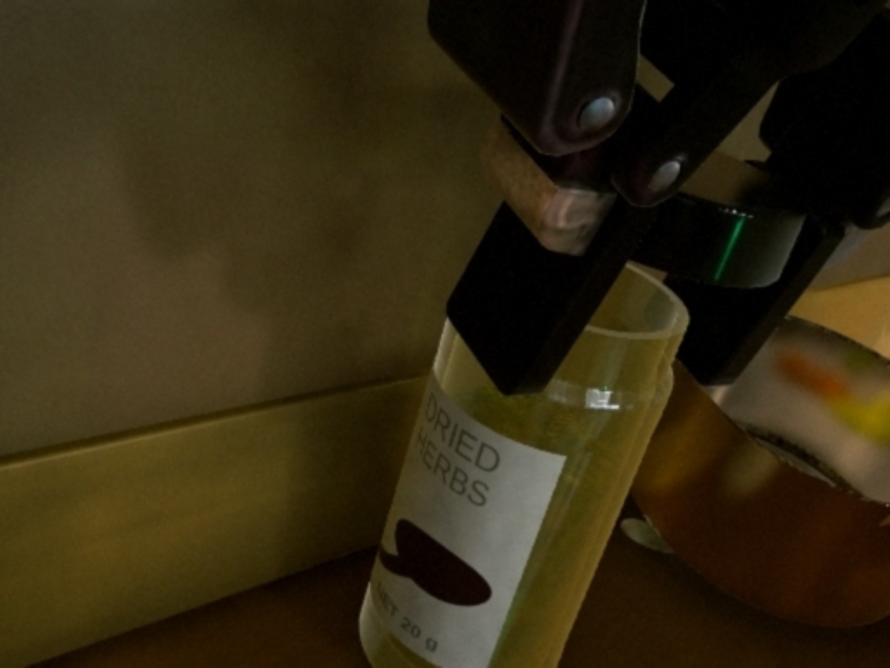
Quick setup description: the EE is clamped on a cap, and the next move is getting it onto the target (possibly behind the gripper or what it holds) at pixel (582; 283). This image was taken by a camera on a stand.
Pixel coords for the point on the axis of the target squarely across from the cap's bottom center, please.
(607, 212)
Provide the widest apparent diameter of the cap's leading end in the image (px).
268 px
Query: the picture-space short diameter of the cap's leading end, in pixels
69 px
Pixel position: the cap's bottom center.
(651, 227)
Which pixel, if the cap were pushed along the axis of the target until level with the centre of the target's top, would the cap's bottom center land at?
(624, 298)
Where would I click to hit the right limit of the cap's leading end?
(779, 273)
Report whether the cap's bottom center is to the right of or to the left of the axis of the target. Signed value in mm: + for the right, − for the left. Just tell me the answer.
7.7
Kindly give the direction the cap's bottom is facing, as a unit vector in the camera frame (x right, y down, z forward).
[-0.28, 0.87, 0.41]
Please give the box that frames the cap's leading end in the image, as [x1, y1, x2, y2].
[525, 175, 779, 288]
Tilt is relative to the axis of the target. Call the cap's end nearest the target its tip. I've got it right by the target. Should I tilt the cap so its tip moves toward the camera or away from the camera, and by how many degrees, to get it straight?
Tip away from the camera, 2°
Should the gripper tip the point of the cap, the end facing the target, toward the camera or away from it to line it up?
Away from it
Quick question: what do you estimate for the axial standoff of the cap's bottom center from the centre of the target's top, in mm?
13.5 mm
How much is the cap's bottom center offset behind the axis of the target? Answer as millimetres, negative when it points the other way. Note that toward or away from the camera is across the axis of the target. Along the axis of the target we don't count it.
-0.2
